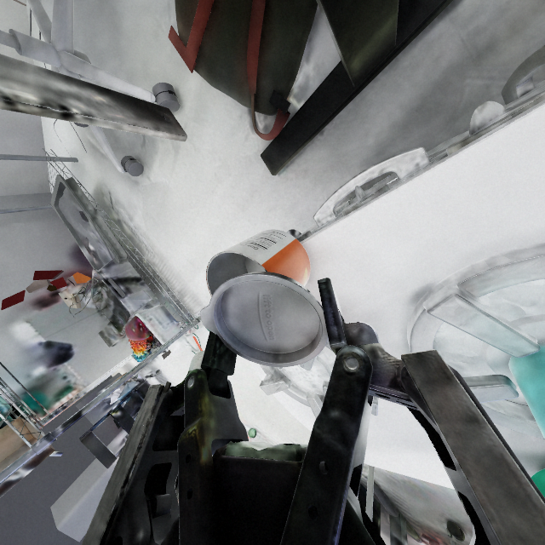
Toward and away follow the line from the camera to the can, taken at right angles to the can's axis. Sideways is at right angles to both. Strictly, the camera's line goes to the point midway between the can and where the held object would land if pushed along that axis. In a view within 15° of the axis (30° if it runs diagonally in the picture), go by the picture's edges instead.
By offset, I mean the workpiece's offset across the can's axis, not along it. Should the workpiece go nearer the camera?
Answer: No
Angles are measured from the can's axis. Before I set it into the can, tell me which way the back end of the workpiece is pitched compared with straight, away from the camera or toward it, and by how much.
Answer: Toward the camera by 9.7°
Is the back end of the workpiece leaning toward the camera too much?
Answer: Yes
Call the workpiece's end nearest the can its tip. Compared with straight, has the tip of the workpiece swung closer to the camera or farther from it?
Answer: farther
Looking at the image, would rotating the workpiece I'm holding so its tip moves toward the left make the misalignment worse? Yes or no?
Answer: Yes
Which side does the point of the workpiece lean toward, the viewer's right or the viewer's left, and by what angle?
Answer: The viewer's left, 13.3°
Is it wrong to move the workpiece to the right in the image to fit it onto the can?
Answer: Yes
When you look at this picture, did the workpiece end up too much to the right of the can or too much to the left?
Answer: right
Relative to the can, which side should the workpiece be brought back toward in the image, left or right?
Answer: Left
